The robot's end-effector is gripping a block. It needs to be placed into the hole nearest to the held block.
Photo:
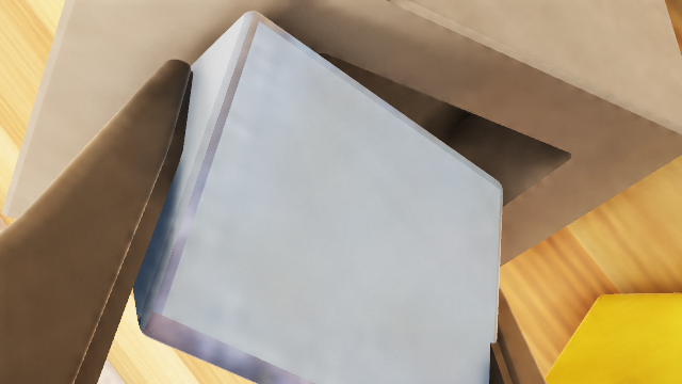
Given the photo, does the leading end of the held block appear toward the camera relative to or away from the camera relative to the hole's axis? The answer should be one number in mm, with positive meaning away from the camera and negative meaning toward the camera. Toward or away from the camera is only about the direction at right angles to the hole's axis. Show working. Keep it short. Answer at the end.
Leading end at (300, 158), hole at (378, 180)
Gap along the axis ≈ 3.1 mm
Pushed straight in, it lands at (302, 133)
Its miss has a component of 43.8 px toward the camera
Scale that way ≈ 5.48 px/mm
Offset = 43.8 / 5.48 = 8.0 mm
=> -8.0
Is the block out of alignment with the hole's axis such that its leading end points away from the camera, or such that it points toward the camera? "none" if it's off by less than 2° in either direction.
none
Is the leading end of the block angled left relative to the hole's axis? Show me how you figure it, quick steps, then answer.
Leading end at (300, 158)
20 mm back along its center line: (251, 343)
If it were straight, that would be at (286, 347)
The difference has a component of 34.6 px left
At about 11.68 px/mm, that's 34.6 / 11.68 = 3.0 mm
Its rear end leans asin(3.0 / 20) = 9° that way, so its leading end points right
=> No
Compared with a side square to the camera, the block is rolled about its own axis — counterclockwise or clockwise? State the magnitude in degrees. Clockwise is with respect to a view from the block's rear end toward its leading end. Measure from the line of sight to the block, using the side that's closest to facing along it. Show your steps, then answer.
Across its leading end, its midline runs from (173, 79) to (407, 223)
Square to the camera, that would run from (156, 119) to (441, 195)
So it's rolled about 28° clockwise
=> Clockwise, 28°
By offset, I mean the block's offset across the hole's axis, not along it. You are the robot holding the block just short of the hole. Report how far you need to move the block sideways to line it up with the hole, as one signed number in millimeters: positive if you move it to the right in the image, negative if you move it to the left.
+8.4 mm
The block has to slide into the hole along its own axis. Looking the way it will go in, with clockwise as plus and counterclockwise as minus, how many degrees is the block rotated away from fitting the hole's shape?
+10°
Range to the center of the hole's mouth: 8.2 cm
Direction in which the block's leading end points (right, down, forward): [0.18, -0.82, 0.55]
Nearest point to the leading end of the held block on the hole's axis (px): (378, 204)
